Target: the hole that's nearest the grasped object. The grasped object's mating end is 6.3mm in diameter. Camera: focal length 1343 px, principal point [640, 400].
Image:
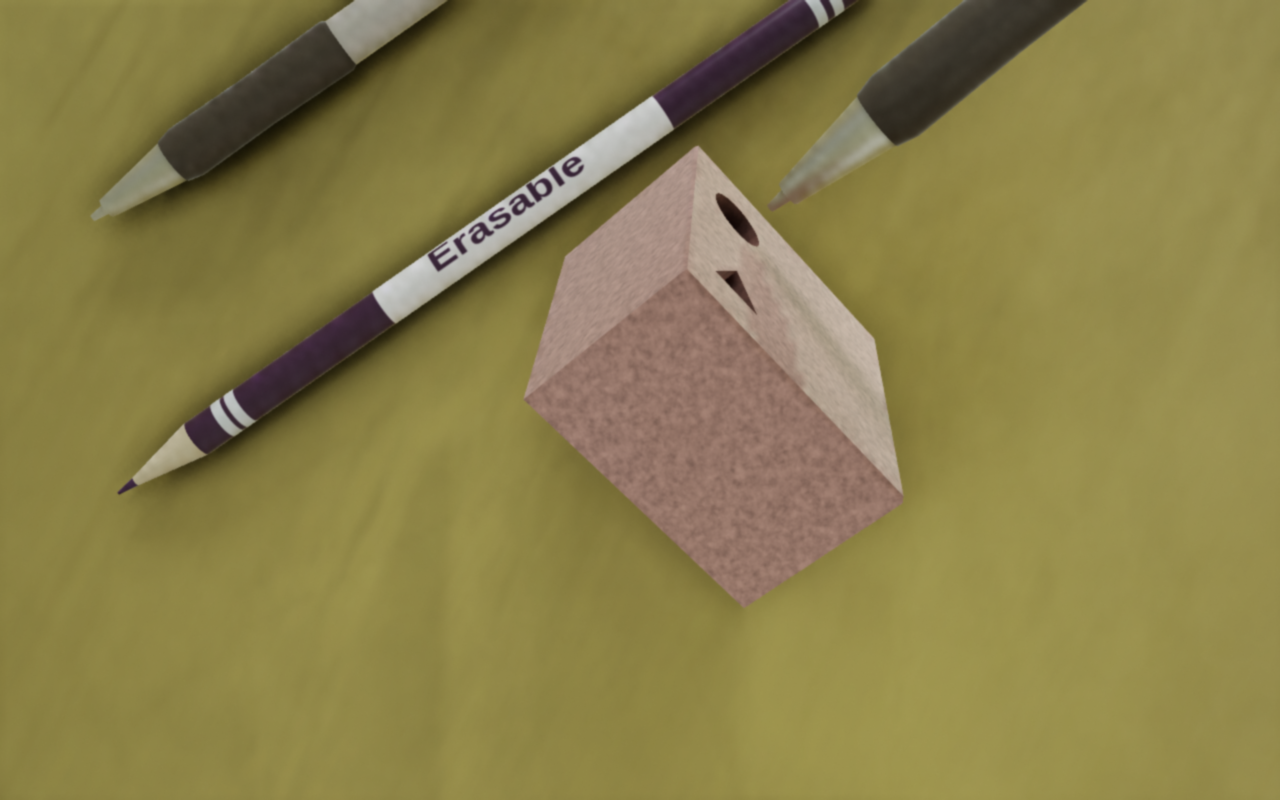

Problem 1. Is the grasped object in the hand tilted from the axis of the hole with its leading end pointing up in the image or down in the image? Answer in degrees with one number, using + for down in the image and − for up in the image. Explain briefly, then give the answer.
Leading end at [769, 208]
30 mm back along its center line: [946, 62]
If it were straight, that would be at [948, 65]
The difference has a component of 3.7 px up in the image
At about 7.73 px/mm, that's 3.7 / 7.73 = 0.5 mm
Its tail end leans asin(0.5 / 30) = 1° that way, so its leading end points down in the image
=> +1
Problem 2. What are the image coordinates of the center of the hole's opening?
[737, 219]
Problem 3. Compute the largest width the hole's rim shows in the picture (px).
67 px
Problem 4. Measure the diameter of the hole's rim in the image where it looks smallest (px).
16 px
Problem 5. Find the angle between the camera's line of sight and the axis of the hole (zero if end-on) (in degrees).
76°
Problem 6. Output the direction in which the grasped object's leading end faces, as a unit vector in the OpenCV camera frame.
[-0.73, 0.58, 0.37]
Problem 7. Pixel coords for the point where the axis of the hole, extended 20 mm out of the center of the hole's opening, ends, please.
[851, 128]
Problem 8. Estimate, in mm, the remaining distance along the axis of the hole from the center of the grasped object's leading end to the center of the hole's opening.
4.8 mm
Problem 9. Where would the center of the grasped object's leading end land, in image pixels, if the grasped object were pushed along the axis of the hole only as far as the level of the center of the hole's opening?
[743, 229]
